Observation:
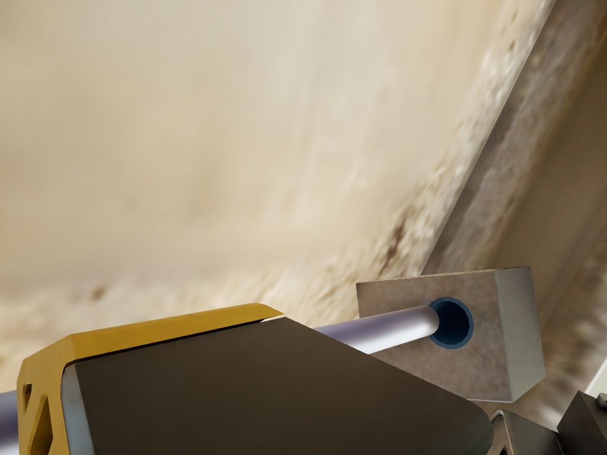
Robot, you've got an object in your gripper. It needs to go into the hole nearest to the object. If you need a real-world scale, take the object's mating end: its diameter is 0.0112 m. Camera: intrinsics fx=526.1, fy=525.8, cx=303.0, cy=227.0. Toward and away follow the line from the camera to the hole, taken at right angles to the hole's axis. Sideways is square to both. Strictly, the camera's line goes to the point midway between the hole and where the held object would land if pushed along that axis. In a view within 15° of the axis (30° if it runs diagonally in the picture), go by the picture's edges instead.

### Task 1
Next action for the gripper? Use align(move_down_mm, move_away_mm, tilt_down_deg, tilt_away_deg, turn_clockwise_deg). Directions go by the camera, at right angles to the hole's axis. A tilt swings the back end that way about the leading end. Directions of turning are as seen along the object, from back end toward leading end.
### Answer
align(3.3, -7.0, 0, 0, 0)
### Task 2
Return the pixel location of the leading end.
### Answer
[425, 320]
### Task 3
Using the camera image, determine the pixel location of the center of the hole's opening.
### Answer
[448, 322]
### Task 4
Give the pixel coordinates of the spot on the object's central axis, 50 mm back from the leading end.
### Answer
[353, 339]
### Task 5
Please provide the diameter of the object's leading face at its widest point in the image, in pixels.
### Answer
31 px
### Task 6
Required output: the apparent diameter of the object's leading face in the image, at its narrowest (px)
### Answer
26 px
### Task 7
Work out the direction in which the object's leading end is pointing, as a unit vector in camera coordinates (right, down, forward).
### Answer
[0.63, 0.02, 0.78]
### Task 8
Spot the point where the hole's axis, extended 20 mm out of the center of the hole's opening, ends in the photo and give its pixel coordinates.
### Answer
[424, 330]
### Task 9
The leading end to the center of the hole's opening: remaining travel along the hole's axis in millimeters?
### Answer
3.2 mm
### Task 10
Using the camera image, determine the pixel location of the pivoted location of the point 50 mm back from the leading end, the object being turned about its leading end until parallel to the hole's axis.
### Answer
[354, 340]
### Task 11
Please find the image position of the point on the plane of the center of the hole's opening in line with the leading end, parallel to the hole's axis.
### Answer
[429, 319]
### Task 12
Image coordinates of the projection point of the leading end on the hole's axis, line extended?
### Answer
[444, 324]
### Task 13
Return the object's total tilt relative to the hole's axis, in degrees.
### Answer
0.6°
